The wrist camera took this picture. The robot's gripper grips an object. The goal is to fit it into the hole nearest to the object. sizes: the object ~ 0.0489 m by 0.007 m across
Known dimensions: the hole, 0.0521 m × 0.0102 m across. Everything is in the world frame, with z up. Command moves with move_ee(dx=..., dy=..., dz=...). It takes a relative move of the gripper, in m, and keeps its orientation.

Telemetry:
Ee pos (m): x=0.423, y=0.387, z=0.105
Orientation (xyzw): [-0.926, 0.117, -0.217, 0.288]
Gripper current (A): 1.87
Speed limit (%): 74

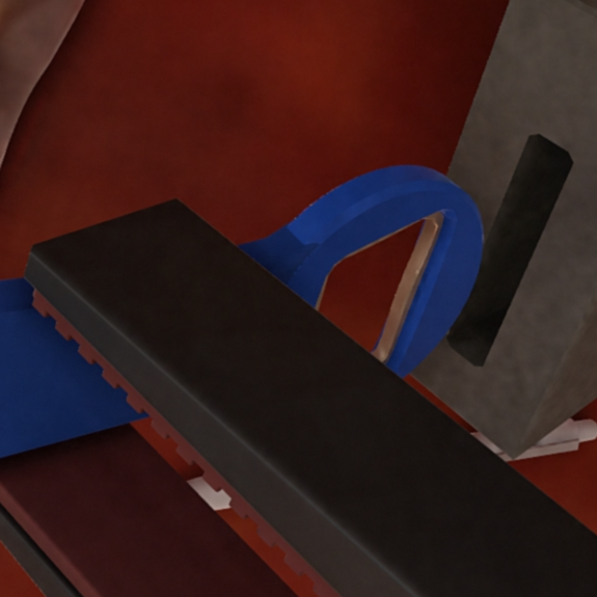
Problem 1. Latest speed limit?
74%

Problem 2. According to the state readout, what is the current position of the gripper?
x=0.423, y=0.387, z=0.105
